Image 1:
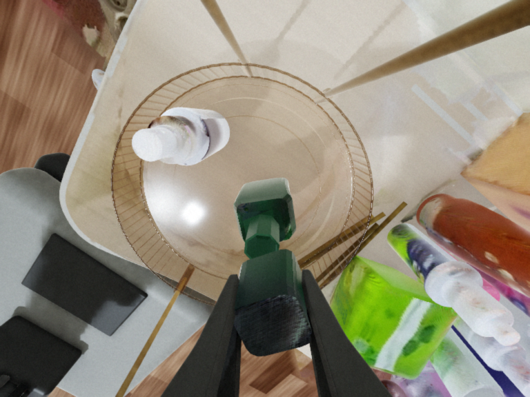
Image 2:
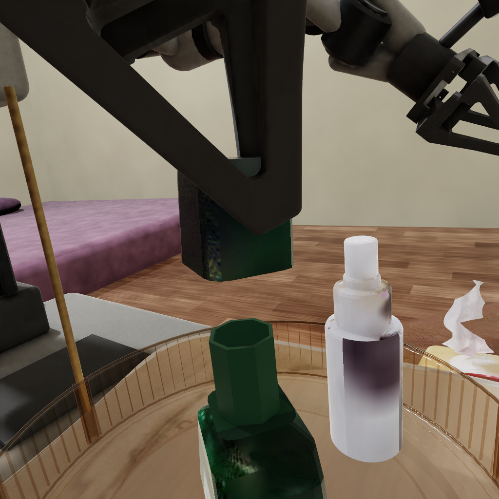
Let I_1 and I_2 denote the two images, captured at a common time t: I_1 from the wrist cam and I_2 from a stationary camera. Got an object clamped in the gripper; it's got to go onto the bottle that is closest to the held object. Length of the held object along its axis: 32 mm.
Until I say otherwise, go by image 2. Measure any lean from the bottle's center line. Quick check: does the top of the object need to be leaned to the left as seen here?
Yes.
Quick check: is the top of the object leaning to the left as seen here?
No.
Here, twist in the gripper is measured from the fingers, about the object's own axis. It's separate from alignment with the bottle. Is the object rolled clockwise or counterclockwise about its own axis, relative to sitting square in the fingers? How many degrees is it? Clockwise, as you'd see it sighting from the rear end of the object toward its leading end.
counterclockwise, 16°
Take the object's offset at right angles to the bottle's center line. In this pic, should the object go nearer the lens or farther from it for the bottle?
Farther
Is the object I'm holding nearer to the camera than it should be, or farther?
It's nearer than it should be.
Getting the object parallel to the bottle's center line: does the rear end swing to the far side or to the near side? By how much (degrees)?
near side, 1°
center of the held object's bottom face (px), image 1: [273, 277]
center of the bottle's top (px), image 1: [261, 249]
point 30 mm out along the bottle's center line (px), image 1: [258, 280]
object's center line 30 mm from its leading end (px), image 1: [272, 322]
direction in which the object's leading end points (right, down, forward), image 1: [0.05, -0.27, 0.96]
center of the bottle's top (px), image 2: [241, 332]
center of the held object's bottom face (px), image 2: [235, 262]
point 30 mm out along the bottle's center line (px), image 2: [231, 251]
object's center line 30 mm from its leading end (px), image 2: [231, 165]
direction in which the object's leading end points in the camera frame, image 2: [0.03, 0.97, 0.25]
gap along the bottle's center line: 0.0282 m
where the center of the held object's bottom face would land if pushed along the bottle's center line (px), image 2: [244, 343]
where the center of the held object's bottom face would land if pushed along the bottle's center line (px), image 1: [273, 248]
